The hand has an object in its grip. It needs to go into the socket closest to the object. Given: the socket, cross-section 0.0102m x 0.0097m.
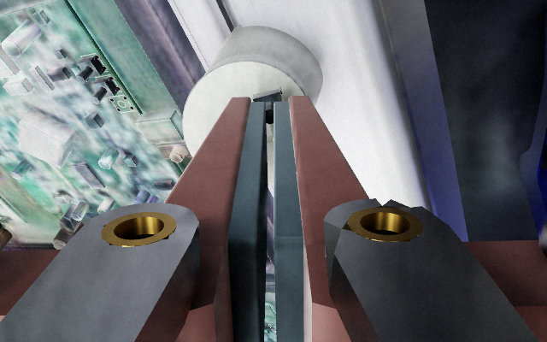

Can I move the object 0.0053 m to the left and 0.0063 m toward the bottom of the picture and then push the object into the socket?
Not yet. Tilt the object's tail end 6° toward the top of the picture, pivoting on its leading end. Then make that move, and guide it straight in.

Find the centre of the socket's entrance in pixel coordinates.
(247, 127)

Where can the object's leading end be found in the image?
(270, 101)

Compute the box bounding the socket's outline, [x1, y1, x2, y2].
[220, 101, 274, 151]

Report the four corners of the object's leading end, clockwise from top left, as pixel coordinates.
(252, 94), (281, 86), (287, 108), (259, 116)

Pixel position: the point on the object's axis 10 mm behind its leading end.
(270, 115)

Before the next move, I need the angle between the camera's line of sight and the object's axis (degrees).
17°

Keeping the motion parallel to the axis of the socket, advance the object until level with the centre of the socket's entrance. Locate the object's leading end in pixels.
(270, 100)
